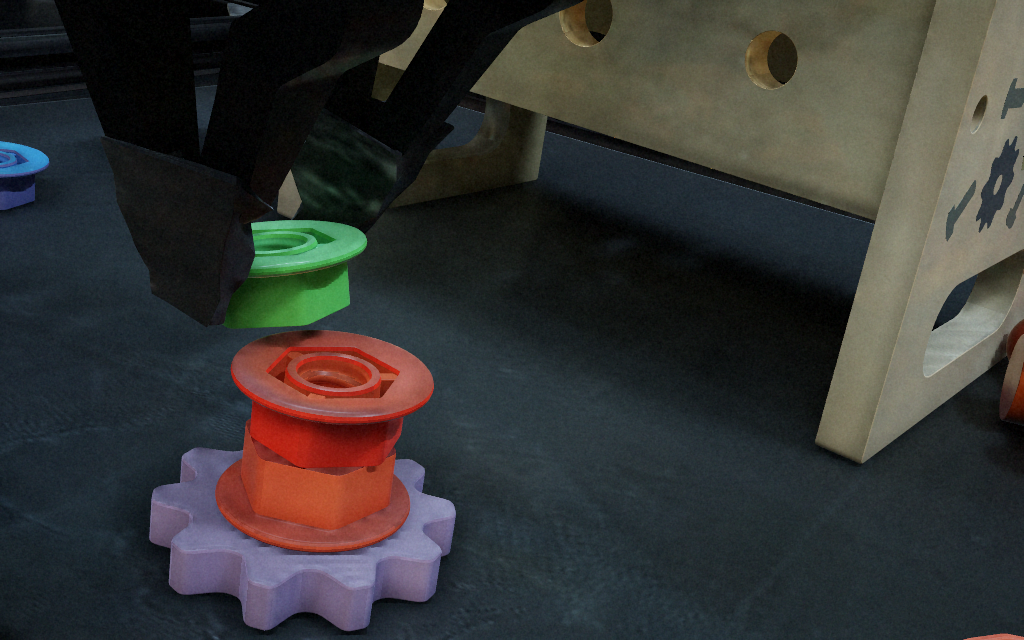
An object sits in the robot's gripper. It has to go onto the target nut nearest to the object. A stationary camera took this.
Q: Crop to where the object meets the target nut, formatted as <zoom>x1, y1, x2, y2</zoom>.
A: <zoom>100, 100, 550, 550</zoom>
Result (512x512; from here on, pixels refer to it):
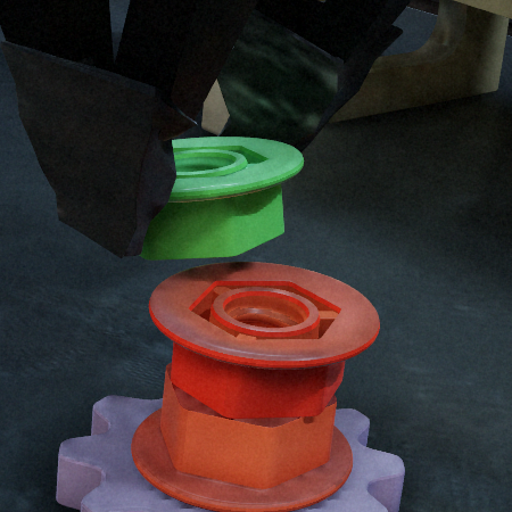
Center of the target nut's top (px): (266, 305)
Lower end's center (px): (201, 236)
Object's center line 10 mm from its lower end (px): (196, 176)
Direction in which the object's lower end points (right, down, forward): [0.03, 0.95, 0.31]
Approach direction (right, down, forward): [-0.16, 0.92, 0.36]
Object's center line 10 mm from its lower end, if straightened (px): (207, 178)
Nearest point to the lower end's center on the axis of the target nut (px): (268, 290)
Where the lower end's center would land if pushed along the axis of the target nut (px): (200, 250)
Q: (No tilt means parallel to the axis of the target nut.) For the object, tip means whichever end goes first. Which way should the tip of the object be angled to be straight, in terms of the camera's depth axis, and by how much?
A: Away from the camera, 5°
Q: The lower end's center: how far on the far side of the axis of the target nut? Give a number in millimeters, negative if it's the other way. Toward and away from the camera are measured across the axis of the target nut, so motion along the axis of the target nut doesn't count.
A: 19
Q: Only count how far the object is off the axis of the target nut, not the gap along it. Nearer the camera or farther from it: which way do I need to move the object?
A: Nearer the camera.
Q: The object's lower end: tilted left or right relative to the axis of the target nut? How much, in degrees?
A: Right, 10 degrees
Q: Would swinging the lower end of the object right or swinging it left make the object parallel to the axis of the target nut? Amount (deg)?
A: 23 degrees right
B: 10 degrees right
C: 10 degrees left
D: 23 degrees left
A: C
